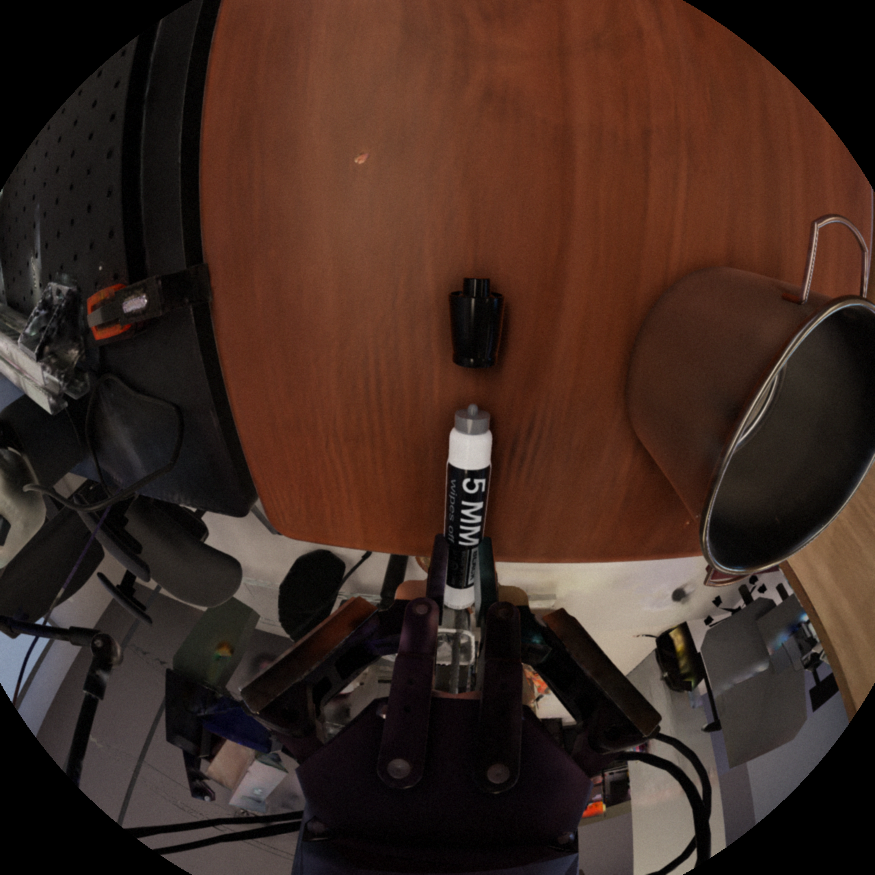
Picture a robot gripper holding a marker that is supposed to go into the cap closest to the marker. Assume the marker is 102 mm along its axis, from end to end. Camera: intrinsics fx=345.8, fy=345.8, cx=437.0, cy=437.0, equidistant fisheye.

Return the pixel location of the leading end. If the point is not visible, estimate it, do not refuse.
(473, 403)

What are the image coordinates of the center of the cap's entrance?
(474, 361)

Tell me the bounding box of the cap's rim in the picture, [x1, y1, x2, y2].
[454, 355, 494, 367]

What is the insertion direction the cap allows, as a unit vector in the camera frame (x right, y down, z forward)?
[-0.01, -0.85, -0.52]

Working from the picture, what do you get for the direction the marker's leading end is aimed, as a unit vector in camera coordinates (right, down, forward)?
[0.02, -0.92, -0.38]

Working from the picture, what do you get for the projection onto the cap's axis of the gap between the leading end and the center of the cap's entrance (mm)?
17 mm

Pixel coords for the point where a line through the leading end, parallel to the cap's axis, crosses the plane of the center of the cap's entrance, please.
(475, 359)

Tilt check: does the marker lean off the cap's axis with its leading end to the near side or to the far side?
Far side

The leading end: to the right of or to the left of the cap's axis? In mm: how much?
0 mm

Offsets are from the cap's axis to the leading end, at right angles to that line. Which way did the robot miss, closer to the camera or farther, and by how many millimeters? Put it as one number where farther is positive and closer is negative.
+2 mm
